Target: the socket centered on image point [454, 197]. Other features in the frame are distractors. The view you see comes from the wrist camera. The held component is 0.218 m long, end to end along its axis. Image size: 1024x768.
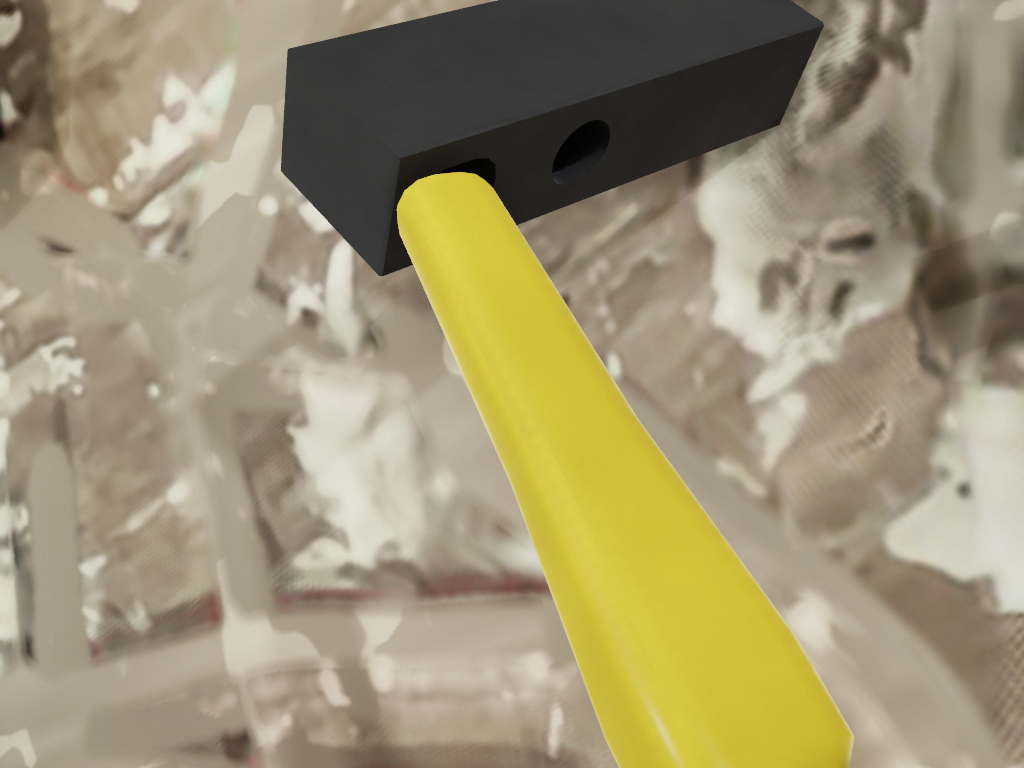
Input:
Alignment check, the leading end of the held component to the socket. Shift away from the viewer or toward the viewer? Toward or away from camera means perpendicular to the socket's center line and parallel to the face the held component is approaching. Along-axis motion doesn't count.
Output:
away
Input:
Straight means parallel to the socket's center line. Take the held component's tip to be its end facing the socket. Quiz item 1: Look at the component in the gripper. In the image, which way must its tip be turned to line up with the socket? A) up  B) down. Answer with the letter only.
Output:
B
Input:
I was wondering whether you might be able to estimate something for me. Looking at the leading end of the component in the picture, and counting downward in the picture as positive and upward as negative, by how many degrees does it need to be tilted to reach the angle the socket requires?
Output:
+13°
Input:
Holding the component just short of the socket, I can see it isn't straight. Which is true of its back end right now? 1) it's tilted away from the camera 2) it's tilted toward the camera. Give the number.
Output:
2
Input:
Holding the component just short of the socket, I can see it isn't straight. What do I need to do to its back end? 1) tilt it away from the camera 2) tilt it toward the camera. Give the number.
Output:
1
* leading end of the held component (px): (441, 202)
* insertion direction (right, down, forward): [-0.62, -0.65, 0.43]
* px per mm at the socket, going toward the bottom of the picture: 6.2
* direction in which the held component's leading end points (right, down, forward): [-0.37, -0.74, 0.57]
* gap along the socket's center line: 8.2 mm
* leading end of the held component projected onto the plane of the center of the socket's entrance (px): (409, 170)
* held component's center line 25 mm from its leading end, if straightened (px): (549, 307)
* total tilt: 17°
